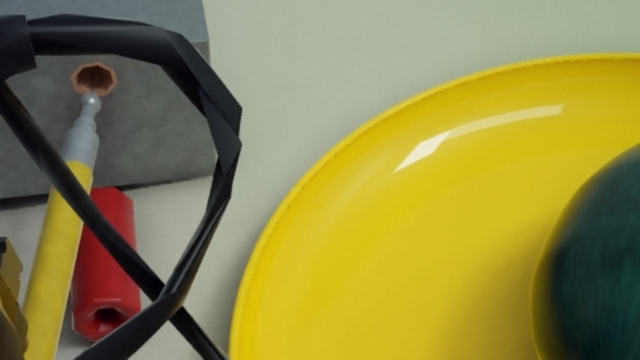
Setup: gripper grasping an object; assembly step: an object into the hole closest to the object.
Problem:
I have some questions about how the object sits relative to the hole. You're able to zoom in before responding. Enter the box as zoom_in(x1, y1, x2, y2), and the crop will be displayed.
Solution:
zoom_in(20, 0, 180, 160)
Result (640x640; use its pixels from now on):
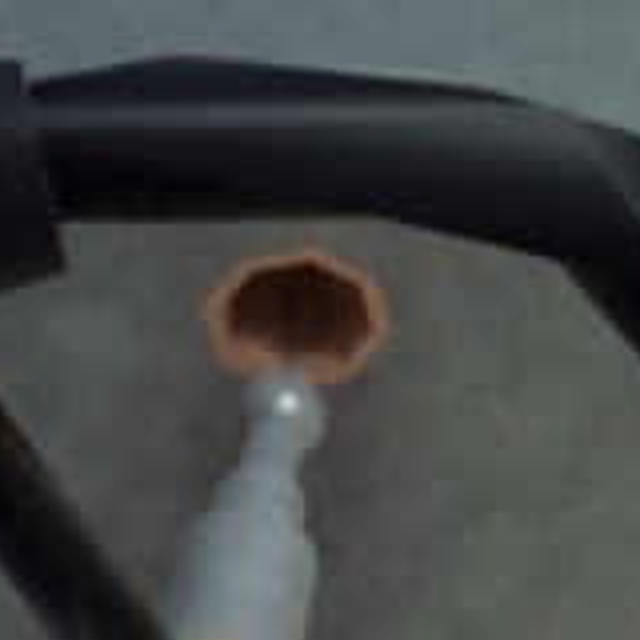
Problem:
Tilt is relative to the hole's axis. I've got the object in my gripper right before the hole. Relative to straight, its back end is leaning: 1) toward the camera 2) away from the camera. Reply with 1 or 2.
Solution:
2
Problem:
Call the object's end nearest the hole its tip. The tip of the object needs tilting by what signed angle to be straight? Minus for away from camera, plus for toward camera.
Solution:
-3°
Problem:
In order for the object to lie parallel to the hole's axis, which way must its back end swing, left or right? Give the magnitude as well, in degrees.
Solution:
right, 11 degrees
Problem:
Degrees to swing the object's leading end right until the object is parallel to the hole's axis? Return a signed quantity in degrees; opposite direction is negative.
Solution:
-11
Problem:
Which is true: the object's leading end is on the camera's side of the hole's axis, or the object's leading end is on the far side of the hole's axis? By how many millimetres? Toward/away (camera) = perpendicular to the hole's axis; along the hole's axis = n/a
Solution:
camera's side, 2.4 mm
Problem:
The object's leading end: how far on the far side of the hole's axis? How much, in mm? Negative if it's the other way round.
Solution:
-2.4
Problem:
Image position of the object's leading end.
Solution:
(290, 370)
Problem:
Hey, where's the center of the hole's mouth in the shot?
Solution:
(296, 320)
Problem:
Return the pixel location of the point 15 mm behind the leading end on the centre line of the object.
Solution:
(255, 525)
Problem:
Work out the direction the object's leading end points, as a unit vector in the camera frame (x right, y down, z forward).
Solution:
[0.03, -0.73, 0.68]
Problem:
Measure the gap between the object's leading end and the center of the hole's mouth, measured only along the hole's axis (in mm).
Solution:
8.3 mm
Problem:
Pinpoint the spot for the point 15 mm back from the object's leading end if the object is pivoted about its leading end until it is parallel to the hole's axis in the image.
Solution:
(299, 516)
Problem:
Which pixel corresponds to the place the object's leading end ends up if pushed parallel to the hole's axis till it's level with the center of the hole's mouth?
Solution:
(285, 293)
